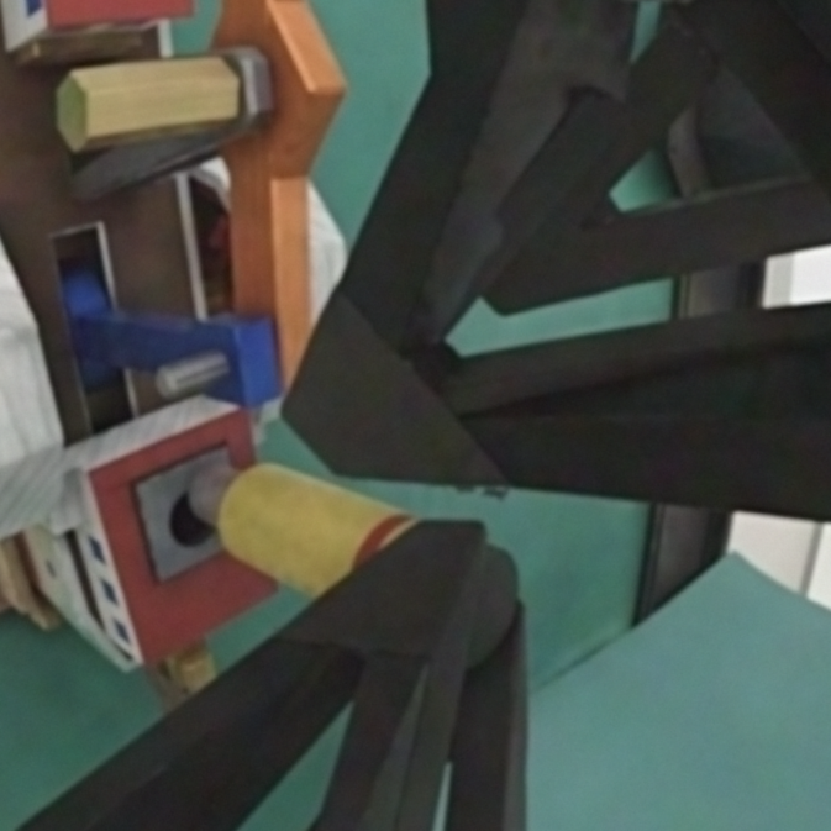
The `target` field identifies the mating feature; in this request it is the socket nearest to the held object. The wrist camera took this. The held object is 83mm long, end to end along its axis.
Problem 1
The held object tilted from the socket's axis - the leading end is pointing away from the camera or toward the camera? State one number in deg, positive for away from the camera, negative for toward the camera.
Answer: 1
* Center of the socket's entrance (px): (194, 518)
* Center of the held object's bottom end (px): (208, 490)
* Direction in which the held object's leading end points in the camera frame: [-0.70, -0.30, 0.65]
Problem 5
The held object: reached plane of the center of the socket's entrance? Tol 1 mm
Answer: Yes
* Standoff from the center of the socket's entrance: 0.8 mm
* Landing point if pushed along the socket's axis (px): (206, 489)
